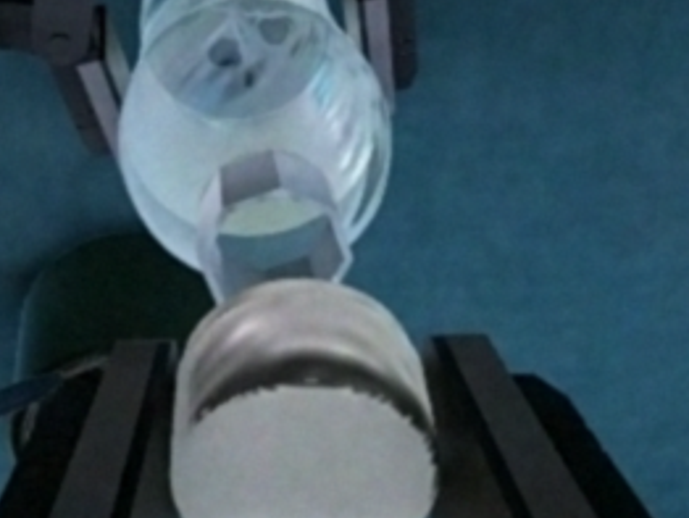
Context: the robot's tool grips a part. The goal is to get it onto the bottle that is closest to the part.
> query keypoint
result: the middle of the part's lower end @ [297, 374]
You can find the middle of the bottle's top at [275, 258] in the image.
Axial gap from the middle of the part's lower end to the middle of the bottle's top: 31.5 mm
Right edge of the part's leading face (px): [413, 358]

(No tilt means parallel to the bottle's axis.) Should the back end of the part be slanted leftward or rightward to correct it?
It should be slanted rightward.

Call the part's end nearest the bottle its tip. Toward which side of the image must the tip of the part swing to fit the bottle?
Left
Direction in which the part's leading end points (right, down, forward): [-0.02, -0.45, 0.89]
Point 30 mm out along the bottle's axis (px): [295, 376]
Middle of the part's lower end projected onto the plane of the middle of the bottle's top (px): [276, 250]

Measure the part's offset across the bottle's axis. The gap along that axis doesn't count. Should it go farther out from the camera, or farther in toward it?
Farther out from the camera, 1.6 mm.

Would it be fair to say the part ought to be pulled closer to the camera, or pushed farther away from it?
pushed

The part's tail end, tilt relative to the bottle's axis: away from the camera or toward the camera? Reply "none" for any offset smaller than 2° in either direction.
none
